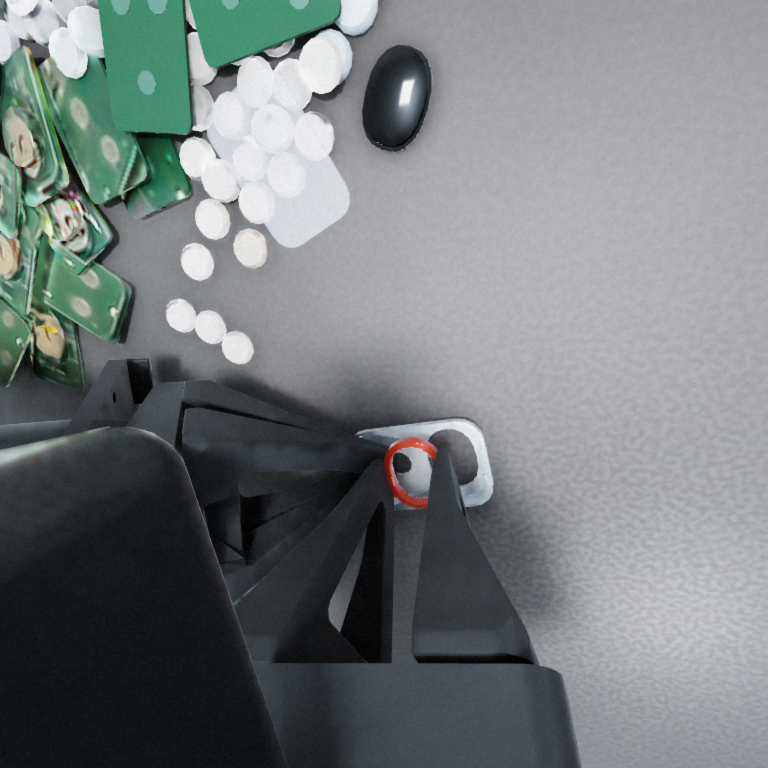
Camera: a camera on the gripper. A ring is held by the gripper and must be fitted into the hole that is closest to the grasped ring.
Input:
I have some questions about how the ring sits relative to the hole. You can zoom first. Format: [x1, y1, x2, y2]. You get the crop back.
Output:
[260, 370, 510, 620]
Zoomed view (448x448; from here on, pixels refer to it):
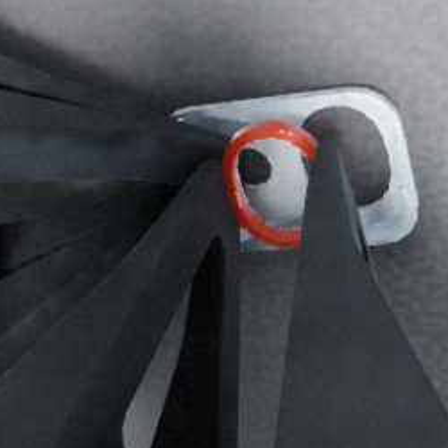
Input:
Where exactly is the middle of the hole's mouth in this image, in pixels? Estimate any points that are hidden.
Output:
(283, 176)
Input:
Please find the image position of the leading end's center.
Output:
(280, 180)
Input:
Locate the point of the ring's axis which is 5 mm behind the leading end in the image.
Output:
(277, 194)
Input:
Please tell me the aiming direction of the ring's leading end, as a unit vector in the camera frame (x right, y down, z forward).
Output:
[0.21, -0.36, 0.91]
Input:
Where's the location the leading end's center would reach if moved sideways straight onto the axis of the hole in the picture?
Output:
(279, 189)
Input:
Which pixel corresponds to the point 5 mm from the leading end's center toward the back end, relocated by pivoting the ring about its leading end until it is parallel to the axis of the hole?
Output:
(276, 193)
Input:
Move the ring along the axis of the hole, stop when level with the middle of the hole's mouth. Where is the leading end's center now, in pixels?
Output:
(285, 168)
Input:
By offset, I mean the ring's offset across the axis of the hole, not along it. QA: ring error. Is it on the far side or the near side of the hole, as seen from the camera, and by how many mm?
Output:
Near side, 2.2 mm
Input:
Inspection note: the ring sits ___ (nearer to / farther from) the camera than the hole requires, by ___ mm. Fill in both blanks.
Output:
Nearer to, 2.2 mm
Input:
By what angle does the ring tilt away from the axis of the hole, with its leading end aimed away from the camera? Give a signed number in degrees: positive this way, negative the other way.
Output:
+1
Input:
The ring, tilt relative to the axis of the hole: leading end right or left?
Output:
Left
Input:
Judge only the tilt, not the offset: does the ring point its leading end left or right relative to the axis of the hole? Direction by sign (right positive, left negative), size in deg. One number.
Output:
-3
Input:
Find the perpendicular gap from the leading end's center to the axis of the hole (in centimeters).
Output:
0.22 cm
